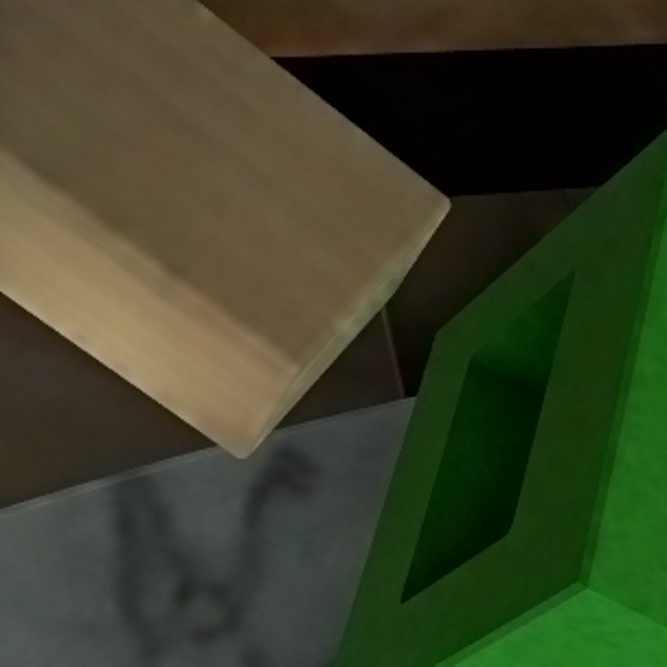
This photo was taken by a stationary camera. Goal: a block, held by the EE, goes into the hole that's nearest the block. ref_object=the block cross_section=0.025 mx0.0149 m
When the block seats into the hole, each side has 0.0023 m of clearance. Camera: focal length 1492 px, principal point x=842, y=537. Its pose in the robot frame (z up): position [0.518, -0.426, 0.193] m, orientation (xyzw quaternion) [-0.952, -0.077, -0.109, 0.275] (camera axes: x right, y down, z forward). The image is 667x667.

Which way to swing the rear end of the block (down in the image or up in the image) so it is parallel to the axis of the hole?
Down

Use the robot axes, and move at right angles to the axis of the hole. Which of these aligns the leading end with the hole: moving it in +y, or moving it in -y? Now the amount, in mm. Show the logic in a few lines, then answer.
Move down in the image ≈ 2.5 mm, along [-0.28, -0.80, -0.53]
Move away from the camera ≈ 3.2 mm, along [-0.37, 0.60, -0.71]
y: 2.5 × -0.8 + 3.2 × 0.6 = -0.1 mm
Final answer: 0.1 mm -y

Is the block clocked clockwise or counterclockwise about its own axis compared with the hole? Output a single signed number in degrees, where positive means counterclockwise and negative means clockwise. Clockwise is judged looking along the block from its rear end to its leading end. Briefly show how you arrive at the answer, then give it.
Across its leading end, its midline runs from x=269, y=421 to x=424, y=248
Matched to the hole, that would run from x=267, y=423 to x=425, y=246
So it's rolled about 1° counterclockwise
Final answer: 1

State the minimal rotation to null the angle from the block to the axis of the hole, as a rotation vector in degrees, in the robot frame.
[8, 8, 15]

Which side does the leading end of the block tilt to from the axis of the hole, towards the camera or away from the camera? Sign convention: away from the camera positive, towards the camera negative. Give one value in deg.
-17

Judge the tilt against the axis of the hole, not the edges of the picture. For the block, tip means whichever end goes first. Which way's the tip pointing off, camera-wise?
Toward the camera.

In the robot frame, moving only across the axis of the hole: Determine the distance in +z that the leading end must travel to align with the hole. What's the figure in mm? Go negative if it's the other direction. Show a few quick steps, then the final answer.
Move down in the image ≈ 2.5 mm, along [-0.28, -0.80, -0.53]
Move away from the camera ≈ 3.2 mm, along [-0.37, 0.60, -0.71]
z: 2.5 × -0.53 + 3.2 × -0.71 = -3.6 mm
Final answer: -3.6

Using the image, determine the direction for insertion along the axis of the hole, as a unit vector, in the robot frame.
[0.88, 0.00, -0.47]

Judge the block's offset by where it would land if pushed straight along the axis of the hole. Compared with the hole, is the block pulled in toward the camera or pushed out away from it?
Pulled in

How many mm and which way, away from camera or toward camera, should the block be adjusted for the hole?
3.2 mm away from the camera.

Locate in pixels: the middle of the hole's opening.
x=488, y=435

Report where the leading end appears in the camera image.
x=352, y=329

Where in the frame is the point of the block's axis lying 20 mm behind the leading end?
x=143, y=173

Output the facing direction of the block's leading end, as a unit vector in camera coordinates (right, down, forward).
[0.76, 0.59, 0.25]

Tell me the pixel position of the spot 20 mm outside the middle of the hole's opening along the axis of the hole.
x=285, y=327

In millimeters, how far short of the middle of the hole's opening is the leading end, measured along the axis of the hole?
15.9 mm

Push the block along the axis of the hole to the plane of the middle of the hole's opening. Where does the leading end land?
x=512, y=416

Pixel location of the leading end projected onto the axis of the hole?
x=330, y=351
